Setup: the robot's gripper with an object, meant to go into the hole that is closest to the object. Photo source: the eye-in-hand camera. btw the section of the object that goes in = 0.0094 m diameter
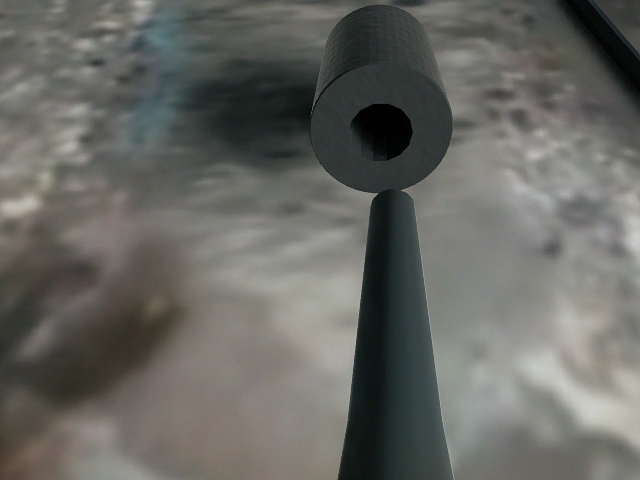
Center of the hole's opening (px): (380, 133)
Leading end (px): (392, 207)
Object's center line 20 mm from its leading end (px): (393, 289)
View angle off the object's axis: 36 degrees
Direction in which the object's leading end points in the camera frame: [0.09, -0.64, 0.76]
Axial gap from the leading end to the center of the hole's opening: 28.4 mm
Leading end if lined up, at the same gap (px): (383, 205)
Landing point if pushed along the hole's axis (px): (387, 134)
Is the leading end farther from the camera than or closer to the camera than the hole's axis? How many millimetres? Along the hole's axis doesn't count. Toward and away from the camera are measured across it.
0.5 mm farther
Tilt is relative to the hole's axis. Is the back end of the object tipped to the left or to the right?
left
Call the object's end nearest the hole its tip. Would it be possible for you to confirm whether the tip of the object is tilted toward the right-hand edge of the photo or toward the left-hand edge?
It is tilted toward the right-hand edge.
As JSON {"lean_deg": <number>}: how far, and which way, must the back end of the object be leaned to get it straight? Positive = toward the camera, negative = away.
{"lean_deg": 4}
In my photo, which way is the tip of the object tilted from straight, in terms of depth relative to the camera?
Toward the camera
